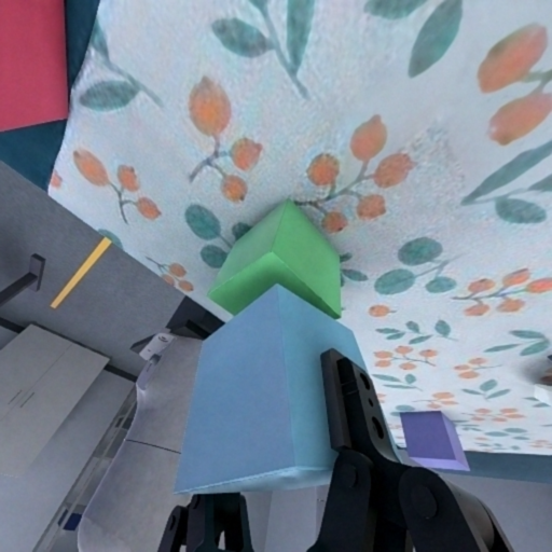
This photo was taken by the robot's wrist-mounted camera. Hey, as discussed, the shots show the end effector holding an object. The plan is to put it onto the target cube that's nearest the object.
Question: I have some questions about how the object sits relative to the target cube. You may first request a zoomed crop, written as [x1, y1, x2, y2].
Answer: [130, 170, 450, 490]
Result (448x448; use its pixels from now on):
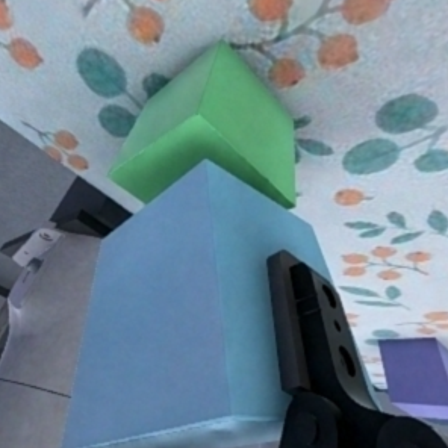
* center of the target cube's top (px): [197, 191]
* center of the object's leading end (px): [208, 232]
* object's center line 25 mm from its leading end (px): [213, 286]
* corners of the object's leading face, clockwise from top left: [101, 239], [205, 157], [312, 224], [209, 278]
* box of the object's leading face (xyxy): [101, 157, 312, 278]
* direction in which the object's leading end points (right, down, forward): [-0.07, -0.68, 0.73]
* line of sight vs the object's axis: 58.6 degrees
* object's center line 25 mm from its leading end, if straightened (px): [197, 286]
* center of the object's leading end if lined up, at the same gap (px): [189, 224]
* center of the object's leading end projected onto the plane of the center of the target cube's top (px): [214, 199]
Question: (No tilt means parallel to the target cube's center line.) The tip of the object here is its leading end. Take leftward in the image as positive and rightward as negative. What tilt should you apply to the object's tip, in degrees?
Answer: -14.0°
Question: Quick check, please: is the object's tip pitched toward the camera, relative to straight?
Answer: No
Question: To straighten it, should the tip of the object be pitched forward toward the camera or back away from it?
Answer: The tip should be pitched forward toward the camera.
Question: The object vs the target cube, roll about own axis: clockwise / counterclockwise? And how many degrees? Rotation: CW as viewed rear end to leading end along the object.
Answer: 2.3 degrees counterclockwise
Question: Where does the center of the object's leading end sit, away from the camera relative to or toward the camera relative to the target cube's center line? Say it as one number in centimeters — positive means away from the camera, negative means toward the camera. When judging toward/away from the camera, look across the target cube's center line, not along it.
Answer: 0.3
